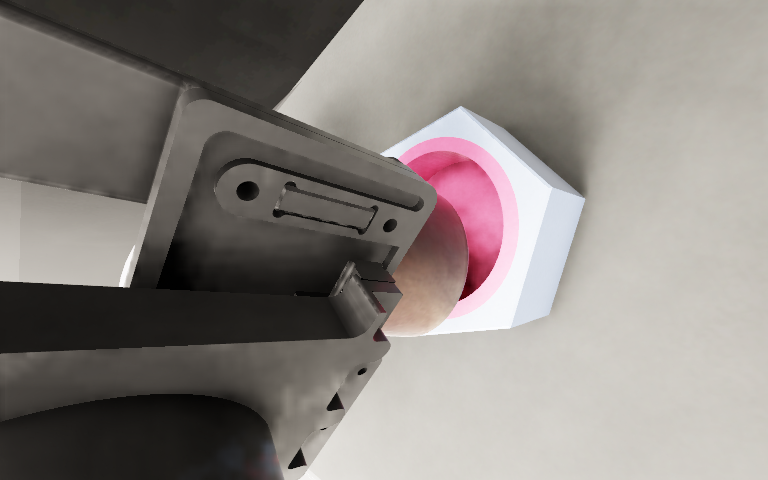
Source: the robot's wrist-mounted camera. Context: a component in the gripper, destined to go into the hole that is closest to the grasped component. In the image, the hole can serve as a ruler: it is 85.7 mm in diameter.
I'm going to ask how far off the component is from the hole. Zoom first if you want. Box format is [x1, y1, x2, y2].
[280, 60, 630, 410]
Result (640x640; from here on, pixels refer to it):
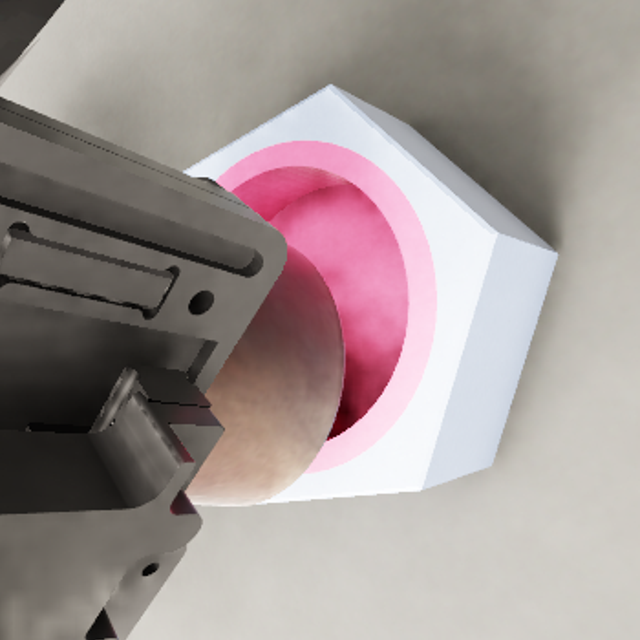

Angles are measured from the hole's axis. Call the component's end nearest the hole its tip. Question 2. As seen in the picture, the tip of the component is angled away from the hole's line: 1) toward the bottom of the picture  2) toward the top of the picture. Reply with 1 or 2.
1

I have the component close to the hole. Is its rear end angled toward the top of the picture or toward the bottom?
Top

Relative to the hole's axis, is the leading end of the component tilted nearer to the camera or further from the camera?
nearer

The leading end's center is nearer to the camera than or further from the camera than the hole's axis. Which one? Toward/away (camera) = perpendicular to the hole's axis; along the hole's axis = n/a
further

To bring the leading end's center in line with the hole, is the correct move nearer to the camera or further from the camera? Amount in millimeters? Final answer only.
nearer, 7.7 mm
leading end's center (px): [237, 368]
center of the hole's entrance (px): [276, 307]
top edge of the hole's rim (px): [278, 167]
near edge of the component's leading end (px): [346, 374]
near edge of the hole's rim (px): [408, 303]
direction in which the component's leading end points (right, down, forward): [0.76, 0.16, 0.63]
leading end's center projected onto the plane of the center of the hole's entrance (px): [255, 368]
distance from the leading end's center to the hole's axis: 20.4 mm
